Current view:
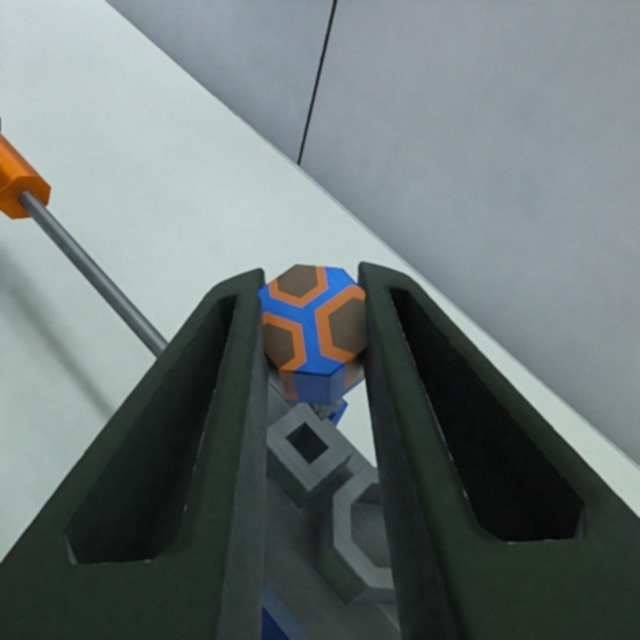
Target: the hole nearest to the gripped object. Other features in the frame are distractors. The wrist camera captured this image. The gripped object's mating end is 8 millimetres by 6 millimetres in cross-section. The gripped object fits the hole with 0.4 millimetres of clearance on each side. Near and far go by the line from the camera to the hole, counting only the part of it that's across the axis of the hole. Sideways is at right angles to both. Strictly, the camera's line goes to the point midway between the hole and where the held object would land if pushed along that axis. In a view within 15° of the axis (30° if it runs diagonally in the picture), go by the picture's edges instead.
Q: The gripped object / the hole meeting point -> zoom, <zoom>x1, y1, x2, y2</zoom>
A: <zoom>240, 280, 450, 490</zoom>
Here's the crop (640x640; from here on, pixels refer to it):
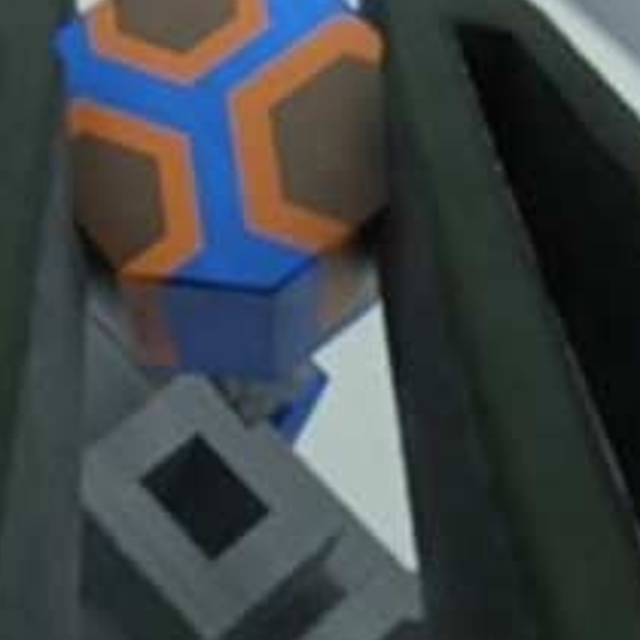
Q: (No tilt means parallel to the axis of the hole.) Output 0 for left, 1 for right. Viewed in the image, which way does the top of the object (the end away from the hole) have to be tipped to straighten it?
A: 1
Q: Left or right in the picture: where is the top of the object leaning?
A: Left
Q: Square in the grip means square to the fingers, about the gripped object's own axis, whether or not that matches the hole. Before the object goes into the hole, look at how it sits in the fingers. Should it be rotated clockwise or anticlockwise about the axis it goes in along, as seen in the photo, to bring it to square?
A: It should be rotated clockwise.
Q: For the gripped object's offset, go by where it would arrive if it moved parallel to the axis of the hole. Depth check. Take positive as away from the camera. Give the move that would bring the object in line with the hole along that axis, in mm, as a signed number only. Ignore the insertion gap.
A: +0.9
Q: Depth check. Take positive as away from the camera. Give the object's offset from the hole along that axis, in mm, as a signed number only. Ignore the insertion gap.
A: -0.9
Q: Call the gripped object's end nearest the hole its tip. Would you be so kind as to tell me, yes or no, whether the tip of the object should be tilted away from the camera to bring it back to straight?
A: No
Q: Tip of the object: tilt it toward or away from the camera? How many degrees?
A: Toward, 19°
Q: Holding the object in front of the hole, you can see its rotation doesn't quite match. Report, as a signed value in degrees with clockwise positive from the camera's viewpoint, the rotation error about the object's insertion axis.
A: +5 degrees
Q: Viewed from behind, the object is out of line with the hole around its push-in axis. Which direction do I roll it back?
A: Counterclockwise
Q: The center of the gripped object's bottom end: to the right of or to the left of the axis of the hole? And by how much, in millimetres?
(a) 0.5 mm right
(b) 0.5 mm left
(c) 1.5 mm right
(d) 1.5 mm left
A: d
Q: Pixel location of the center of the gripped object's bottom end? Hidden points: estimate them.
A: [246, 359]
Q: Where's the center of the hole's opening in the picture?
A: [204, 495]
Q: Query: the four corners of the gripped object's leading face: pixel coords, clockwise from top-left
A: [175, 341], [244, 288], [318, 378], [248, 433]
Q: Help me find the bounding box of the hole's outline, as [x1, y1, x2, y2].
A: [135, 430, 273, 564]
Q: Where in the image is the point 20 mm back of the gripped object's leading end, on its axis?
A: [236, 267]
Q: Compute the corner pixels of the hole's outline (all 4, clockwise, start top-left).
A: [135, 480], [198, 430], [273, 511], [212, 564]
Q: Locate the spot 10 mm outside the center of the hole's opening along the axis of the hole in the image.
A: [232, 438]
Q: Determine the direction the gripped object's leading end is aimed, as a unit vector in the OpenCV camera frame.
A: [0.03, 0.39, 0.92]
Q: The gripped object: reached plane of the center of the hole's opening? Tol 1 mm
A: no
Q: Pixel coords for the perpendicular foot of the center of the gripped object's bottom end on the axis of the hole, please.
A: [270, 359]
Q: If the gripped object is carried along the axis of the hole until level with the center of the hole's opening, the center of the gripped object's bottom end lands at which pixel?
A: [183, 496]
